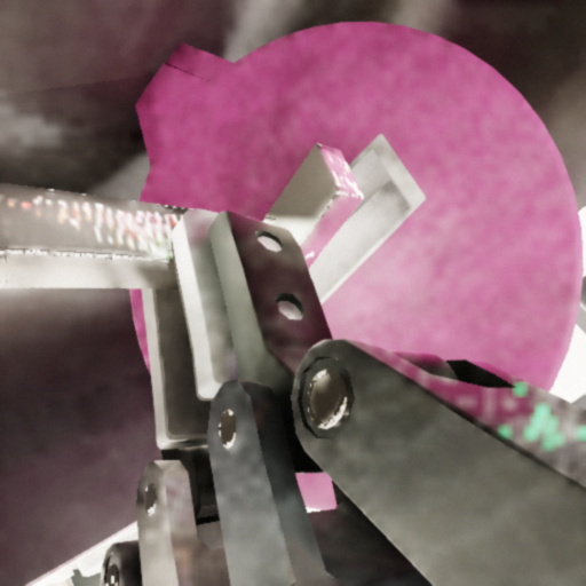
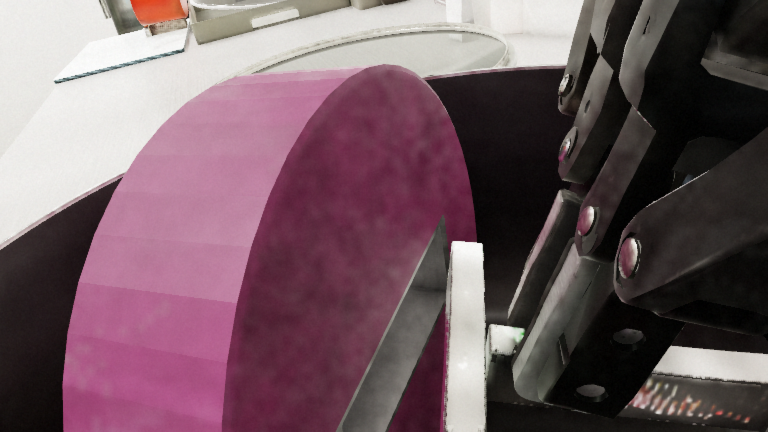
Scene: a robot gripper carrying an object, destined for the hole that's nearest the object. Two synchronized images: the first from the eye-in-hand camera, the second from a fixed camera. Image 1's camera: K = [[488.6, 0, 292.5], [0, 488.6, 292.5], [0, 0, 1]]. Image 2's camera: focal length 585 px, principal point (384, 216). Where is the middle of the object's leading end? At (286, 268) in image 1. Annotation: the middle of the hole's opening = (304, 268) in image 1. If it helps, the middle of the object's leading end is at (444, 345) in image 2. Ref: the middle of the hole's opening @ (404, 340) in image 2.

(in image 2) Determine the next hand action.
Swing the object's tail end 2.3 deg toward the bottom of the picture and 20.5 deg toward the viewer, pivoting on its leading end. Then push it straight in.
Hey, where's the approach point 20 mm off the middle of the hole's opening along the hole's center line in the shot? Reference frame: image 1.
(265, 265)
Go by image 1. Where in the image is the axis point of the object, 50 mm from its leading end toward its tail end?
(65, 257)
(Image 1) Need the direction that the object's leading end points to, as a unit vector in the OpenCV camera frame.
[0.74, 0.00, 0.67]
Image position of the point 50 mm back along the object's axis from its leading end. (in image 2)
(676, 369)
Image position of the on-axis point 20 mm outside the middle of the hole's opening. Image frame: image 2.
(490, 352)
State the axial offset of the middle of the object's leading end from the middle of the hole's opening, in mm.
9.5 mm
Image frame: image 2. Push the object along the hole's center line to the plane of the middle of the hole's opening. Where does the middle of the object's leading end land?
(404, 339)
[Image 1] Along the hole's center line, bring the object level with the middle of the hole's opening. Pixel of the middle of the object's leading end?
(303, 269)
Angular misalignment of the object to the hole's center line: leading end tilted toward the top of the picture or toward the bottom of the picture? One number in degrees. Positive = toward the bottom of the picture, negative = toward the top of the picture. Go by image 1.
-1.7
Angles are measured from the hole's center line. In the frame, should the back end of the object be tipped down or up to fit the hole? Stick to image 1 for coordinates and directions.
up
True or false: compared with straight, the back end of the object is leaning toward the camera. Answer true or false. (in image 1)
false
